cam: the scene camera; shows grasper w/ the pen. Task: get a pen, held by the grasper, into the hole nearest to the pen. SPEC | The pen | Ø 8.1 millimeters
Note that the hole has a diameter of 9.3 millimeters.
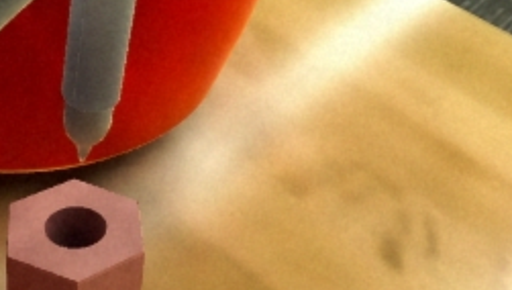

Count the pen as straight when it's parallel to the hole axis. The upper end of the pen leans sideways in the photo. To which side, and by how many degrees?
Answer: Right, 4°
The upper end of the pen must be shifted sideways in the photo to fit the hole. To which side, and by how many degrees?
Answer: Left, 4°
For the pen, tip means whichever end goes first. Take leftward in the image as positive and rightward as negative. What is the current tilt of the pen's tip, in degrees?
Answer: 4°
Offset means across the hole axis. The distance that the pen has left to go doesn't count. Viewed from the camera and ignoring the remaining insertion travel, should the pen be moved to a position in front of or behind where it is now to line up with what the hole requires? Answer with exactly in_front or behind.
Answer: in_front
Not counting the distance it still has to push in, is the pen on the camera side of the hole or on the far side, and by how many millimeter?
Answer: On the far side, 4.8 mm.
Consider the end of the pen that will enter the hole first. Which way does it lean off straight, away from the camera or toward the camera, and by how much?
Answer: Away from the camera, 8°
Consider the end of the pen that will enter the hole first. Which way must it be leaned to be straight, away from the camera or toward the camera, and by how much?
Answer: Toward the camera, 8°
